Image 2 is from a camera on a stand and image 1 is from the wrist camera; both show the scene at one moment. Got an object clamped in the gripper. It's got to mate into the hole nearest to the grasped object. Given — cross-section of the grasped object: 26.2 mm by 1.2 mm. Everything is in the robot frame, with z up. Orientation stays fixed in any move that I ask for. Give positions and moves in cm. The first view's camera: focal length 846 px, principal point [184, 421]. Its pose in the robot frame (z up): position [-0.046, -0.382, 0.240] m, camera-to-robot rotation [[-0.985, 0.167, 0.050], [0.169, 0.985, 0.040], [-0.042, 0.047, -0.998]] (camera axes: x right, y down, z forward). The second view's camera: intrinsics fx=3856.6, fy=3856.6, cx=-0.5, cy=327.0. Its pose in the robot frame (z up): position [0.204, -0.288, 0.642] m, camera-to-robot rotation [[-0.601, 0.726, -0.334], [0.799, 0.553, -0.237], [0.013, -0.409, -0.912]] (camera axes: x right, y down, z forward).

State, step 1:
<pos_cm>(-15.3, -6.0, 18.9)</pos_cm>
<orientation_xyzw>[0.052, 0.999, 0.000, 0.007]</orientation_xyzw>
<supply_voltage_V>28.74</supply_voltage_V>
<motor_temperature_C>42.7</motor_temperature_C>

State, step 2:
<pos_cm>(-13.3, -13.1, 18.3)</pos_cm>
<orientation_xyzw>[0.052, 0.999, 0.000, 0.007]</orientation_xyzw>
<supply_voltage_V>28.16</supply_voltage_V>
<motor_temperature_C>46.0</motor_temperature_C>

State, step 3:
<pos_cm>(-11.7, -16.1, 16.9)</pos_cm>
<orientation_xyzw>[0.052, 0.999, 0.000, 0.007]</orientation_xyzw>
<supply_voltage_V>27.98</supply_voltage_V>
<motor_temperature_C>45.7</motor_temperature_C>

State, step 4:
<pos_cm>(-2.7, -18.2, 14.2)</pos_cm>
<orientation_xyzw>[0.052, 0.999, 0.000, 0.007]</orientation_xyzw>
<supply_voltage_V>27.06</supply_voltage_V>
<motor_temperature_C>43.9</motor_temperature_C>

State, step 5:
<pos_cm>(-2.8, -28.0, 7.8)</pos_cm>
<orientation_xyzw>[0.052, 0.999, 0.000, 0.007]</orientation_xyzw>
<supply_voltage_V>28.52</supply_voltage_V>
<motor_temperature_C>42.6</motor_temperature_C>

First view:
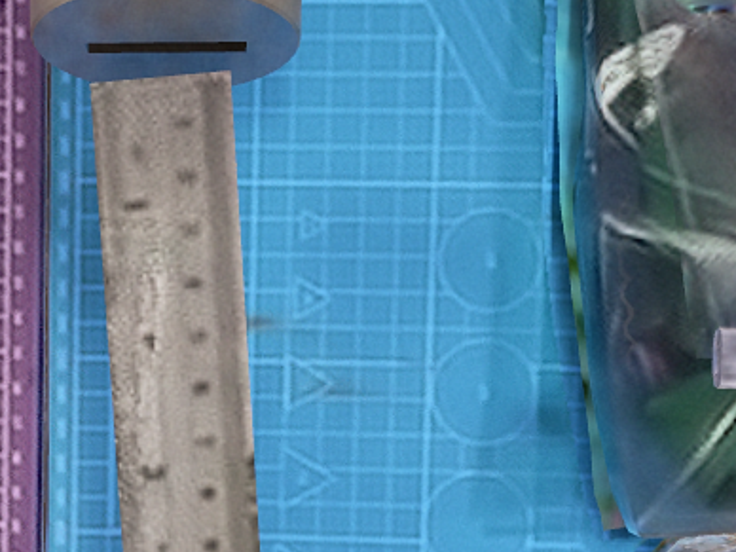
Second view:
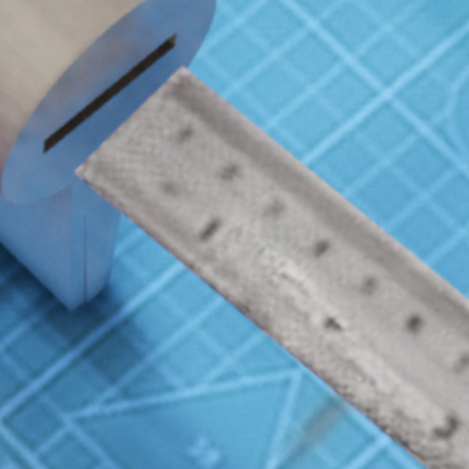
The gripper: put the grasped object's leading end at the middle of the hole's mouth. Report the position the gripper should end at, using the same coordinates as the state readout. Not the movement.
(-3.0, -28.5, 7.8)

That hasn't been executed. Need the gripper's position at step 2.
(-13.3, -13.1, 18.3)
